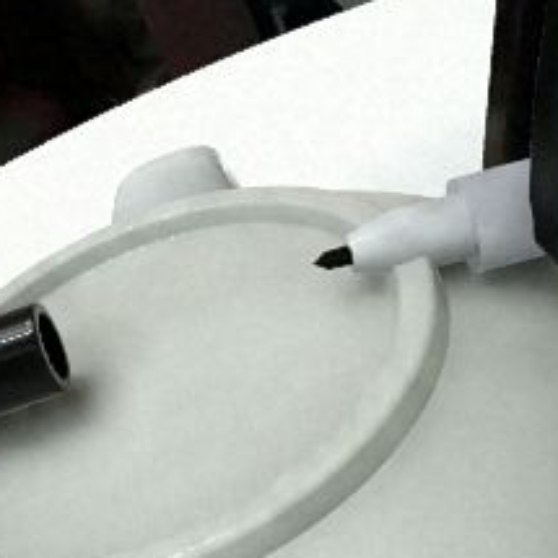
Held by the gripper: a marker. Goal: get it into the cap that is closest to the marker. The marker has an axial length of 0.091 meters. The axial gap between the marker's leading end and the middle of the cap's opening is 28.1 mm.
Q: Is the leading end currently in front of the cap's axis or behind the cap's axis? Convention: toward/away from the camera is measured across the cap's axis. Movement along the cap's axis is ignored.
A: behind

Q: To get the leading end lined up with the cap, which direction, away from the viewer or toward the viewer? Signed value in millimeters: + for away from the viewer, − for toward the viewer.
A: -3.2

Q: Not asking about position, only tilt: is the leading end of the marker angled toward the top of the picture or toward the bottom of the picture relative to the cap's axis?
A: up

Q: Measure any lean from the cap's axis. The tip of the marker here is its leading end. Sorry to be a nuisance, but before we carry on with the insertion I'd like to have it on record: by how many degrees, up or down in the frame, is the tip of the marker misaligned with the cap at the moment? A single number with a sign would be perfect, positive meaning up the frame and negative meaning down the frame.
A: +5°

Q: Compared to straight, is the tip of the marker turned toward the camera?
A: Yes

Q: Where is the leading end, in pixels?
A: (312, 264)

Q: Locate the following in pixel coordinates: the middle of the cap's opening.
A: (52, 346)

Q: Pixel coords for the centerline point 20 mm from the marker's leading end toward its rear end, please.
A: (500, 216)

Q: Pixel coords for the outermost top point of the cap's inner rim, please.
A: (40, 312)

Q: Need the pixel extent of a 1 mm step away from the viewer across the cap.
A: 2.4

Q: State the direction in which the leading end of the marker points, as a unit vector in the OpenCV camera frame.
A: [-0.97, 0.25, 0.00]

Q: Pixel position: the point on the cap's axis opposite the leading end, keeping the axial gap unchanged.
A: (306, 255)

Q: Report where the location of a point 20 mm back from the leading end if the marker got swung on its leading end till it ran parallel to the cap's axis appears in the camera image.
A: (501, 196)

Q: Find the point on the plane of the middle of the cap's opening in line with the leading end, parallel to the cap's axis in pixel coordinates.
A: (63, 353)
